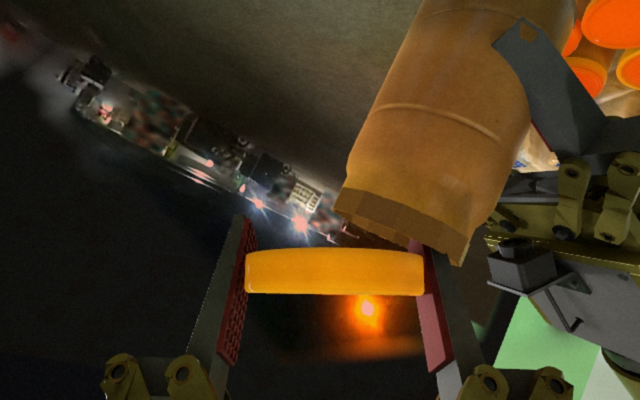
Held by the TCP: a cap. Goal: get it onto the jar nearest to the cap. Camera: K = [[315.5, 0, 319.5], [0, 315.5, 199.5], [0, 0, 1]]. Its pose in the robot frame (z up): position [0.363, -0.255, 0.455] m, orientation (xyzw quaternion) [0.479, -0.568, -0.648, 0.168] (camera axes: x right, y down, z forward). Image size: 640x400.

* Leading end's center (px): (333,259)
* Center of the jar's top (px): (391,237)
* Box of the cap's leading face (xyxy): [245, 247, 422, 266]
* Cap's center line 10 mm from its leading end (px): (333,282)
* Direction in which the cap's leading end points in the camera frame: [0.02, -0.96, 0.28]
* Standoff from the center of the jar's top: 21.4 mm
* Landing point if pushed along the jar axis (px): (353,215)
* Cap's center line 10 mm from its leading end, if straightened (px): (323,280)
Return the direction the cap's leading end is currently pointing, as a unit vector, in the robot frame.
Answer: [0.08, 0.44, -0.90]
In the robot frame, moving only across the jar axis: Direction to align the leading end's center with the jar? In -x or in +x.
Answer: -x
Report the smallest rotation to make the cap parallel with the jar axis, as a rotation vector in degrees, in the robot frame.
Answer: [-26, 4, 0]
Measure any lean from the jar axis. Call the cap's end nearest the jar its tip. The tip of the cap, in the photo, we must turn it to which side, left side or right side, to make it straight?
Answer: right
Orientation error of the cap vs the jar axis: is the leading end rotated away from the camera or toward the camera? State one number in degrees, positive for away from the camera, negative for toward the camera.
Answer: 7
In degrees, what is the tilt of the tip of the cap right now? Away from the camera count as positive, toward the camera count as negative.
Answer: +7°
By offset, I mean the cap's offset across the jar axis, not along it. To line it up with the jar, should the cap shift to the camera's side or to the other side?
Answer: the other side
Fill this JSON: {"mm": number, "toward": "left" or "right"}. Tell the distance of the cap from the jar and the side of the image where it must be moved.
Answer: {"mm": 20.2, "toward": "right"}
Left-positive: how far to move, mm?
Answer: -20.2 mm
